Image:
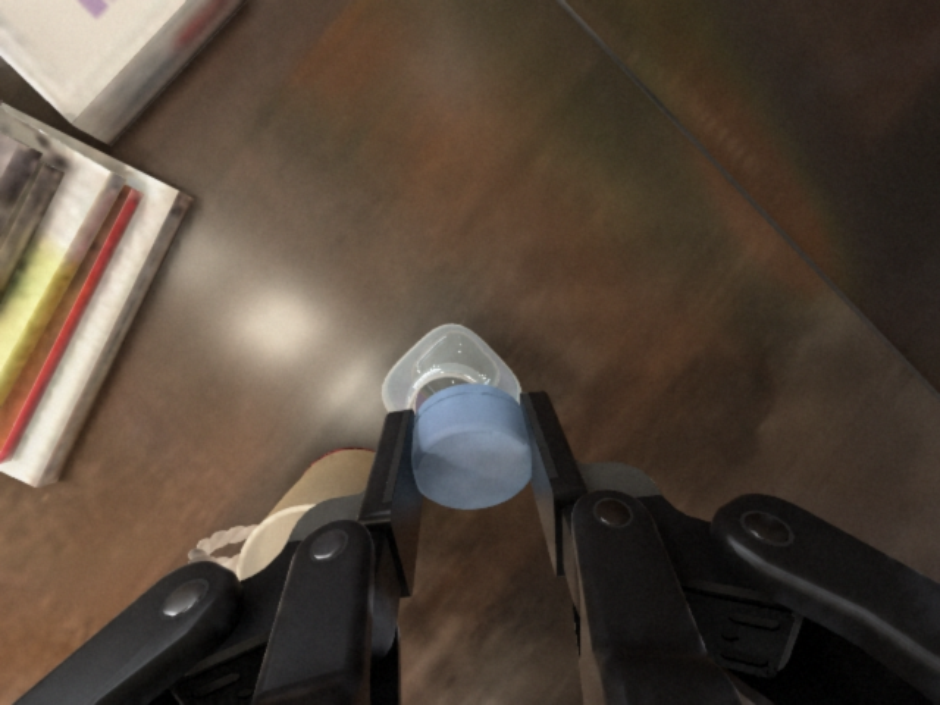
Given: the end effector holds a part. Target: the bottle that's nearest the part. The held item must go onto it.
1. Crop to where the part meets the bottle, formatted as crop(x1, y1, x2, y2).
crop(400, 330, 630, 560)
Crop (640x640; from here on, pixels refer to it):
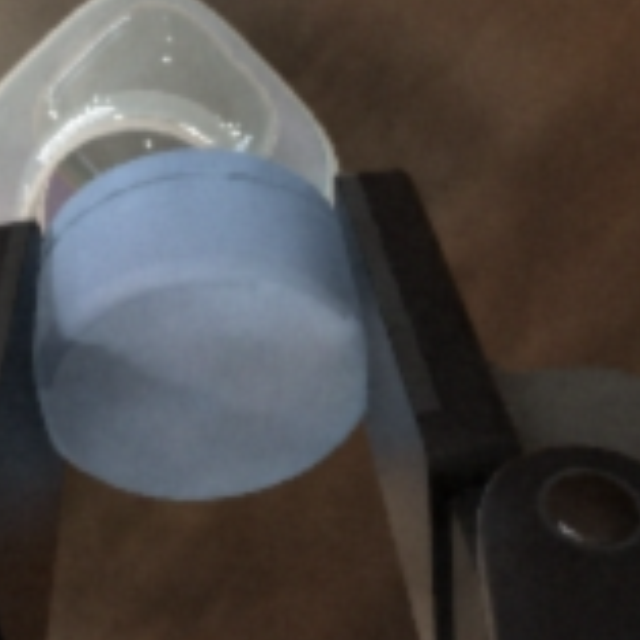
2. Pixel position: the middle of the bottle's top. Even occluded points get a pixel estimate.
(136, 241)
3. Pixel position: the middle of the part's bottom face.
(194, 269)
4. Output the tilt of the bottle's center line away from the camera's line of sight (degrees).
11.9°
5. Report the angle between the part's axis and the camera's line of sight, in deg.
44.3°
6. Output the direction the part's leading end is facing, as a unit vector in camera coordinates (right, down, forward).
[-0.07, -0.54, 0.84]
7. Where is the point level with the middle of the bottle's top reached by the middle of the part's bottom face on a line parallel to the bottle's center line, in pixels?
(191, 238)
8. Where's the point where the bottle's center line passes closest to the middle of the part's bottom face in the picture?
(130, 273)
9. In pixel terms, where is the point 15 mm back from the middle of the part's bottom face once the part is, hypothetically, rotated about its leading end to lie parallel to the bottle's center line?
(197, 311)
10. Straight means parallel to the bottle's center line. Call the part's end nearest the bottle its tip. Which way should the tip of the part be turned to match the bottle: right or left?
Right
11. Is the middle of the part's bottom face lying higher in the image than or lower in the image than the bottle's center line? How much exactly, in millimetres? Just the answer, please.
higher, 0.3 mm
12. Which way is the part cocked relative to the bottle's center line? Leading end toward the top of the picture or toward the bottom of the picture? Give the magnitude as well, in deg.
up, 30.9°
